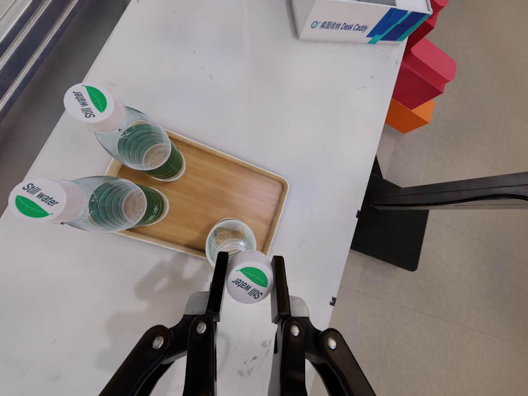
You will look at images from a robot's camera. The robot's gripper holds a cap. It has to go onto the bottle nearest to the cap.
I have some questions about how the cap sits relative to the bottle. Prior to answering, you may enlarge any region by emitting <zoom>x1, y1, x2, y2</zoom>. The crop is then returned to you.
<zoom>210, 230, 310, 330</zoom>
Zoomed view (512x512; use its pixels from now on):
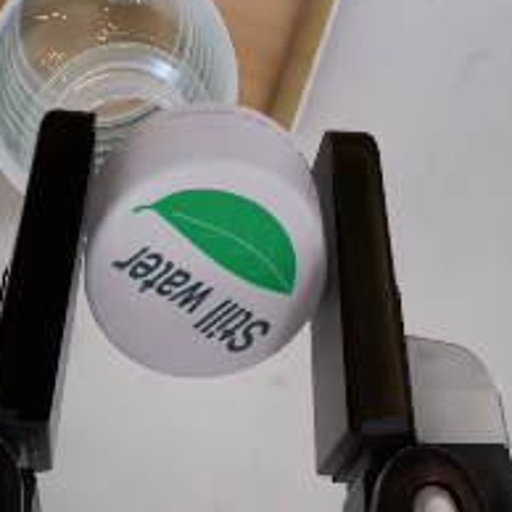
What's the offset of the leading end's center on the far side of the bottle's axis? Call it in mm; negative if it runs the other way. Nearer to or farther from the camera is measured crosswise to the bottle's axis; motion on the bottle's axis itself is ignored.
3.8
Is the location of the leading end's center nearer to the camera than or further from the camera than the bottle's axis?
Further
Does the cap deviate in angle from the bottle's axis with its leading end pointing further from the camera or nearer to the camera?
Nearer
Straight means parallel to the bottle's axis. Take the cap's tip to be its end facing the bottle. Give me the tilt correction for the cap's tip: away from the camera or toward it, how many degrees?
Away from the camera, 11.4°
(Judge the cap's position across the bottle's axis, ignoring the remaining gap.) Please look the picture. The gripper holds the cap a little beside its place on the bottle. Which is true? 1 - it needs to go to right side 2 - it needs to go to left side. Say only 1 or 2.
2
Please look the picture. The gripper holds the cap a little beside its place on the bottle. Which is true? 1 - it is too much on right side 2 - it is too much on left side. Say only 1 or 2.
1
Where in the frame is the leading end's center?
(204, 205)
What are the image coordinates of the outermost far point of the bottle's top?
(147, 241)
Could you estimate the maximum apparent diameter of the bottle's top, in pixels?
165 px
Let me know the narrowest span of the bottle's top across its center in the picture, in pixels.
151 px
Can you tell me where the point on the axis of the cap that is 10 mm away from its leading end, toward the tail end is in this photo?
(206, 248)
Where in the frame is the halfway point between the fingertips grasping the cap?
(208, 151)
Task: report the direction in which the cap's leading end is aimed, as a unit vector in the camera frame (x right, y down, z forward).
[-0.11, -0.16, 0.98]
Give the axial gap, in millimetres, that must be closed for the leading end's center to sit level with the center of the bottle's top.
18.8 mm
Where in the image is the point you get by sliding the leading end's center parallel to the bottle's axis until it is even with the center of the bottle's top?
(188, 167)
